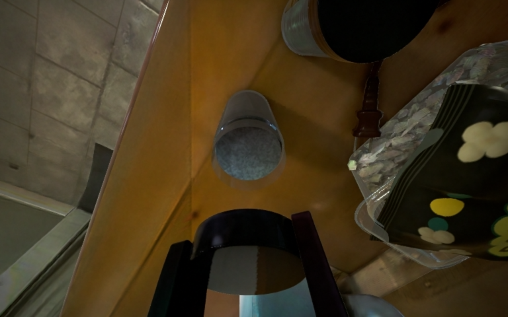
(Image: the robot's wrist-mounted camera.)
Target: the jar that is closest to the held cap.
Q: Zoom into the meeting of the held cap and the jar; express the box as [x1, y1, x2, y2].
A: [90, 37, 370, 317]
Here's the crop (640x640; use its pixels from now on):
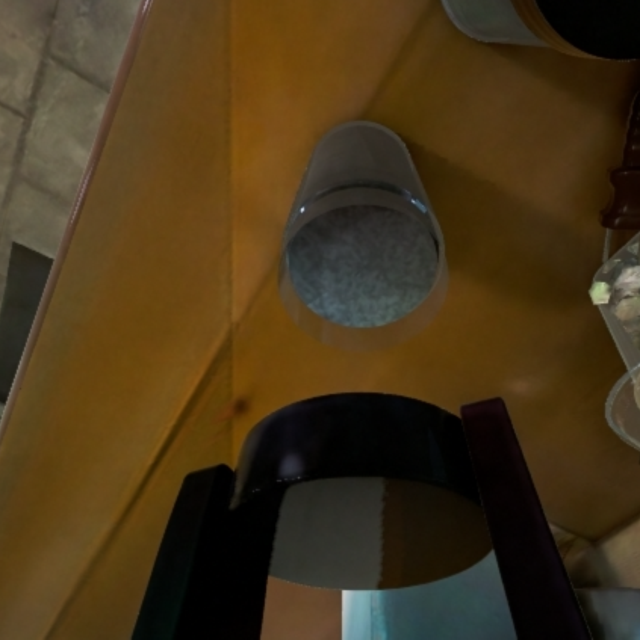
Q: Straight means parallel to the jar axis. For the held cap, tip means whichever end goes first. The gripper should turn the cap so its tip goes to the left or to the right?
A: So the tip goes to the left.
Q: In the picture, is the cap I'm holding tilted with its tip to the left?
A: No
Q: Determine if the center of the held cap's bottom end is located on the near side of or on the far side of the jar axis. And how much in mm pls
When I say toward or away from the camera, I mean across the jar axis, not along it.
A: far side, 18.9 mm
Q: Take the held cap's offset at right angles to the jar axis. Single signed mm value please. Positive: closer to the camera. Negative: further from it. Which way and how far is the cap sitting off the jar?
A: -18.9
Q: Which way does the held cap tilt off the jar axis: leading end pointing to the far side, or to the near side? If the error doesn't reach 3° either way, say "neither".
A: near side
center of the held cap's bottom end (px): (362, 466)
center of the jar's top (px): (363, 267)
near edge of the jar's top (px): (362, 196)
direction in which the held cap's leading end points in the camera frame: [-0.01, -0.61, 0.79]
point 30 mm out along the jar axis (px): (365, 344)
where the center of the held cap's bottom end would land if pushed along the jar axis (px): (361, 329)
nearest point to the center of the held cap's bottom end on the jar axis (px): (366, 391)
